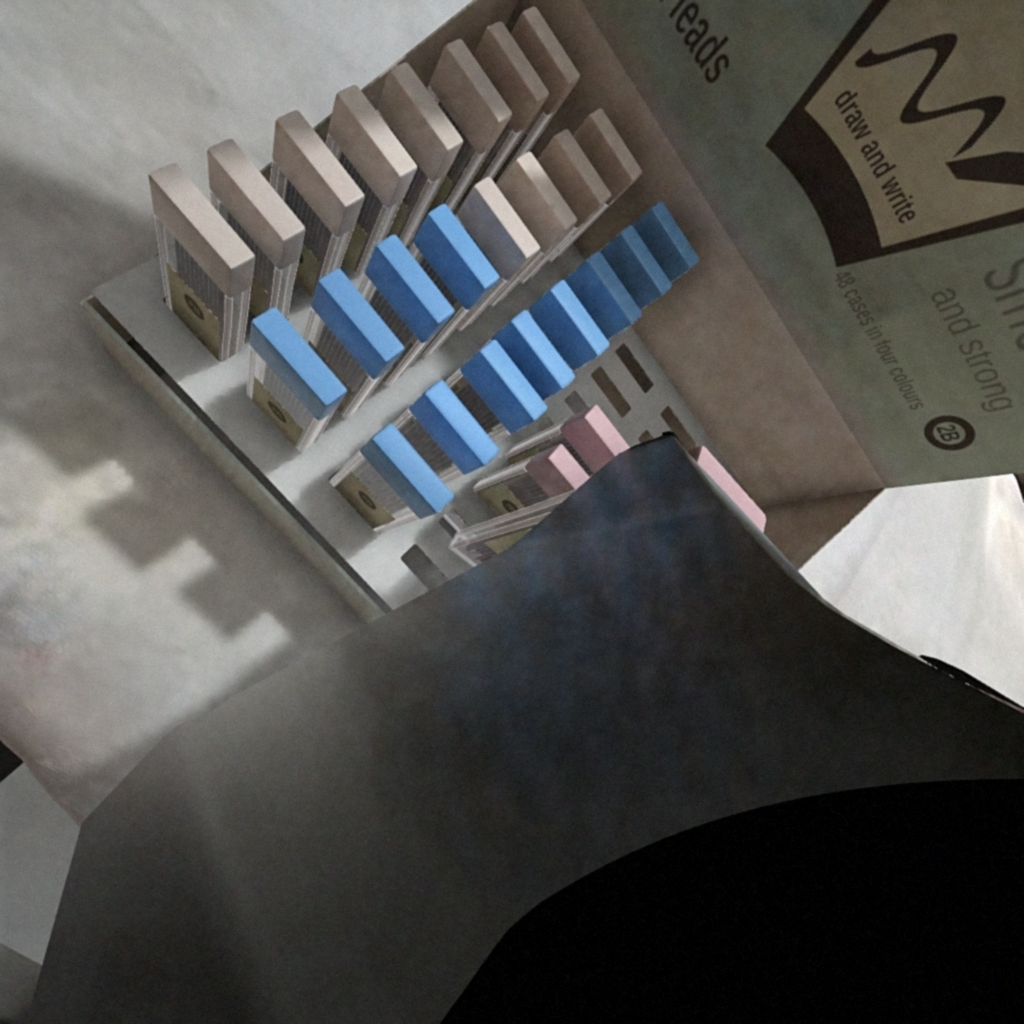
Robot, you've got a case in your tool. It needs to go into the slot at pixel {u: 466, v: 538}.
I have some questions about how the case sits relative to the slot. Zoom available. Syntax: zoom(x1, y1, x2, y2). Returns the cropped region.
zoom(390, 480, 550, 640)
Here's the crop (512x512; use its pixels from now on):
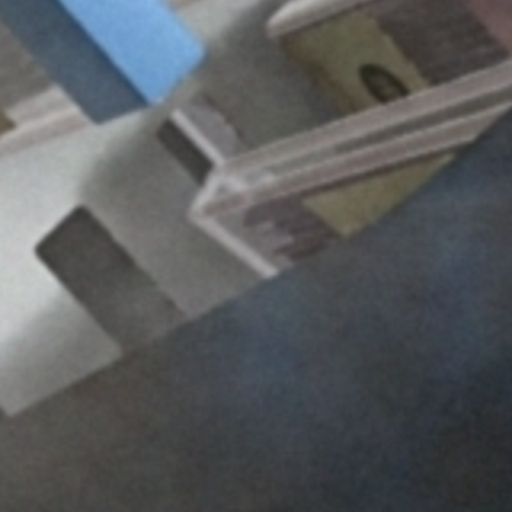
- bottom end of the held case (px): (280, 255)
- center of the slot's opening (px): (244, 187)
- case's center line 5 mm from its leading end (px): (314, 247)
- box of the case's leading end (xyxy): [180, 161, 373, 347]
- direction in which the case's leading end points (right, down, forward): [-0.59, 0.21, 0.78]
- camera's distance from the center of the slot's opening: 14.9 cm
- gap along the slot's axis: 6.1 mm
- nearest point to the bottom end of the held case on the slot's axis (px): (273, 181)
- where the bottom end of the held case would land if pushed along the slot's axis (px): (250, 259)
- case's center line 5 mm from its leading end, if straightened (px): (306, 252)
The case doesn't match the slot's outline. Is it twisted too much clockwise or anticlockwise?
anticlockwise
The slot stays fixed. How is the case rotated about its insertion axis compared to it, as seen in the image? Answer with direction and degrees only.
counterclockwise 11.8 degrees
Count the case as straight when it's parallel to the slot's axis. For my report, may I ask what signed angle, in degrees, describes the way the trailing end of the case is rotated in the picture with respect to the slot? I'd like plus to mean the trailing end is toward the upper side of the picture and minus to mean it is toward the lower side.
+4.0°
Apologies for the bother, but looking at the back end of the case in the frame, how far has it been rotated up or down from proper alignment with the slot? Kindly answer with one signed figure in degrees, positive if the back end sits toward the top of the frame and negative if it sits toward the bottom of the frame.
+4.0°
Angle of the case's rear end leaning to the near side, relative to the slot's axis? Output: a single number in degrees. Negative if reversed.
-9.5
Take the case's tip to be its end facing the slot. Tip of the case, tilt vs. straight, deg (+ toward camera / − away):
9.5°
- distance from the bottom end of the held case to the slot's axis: 6.0 mm
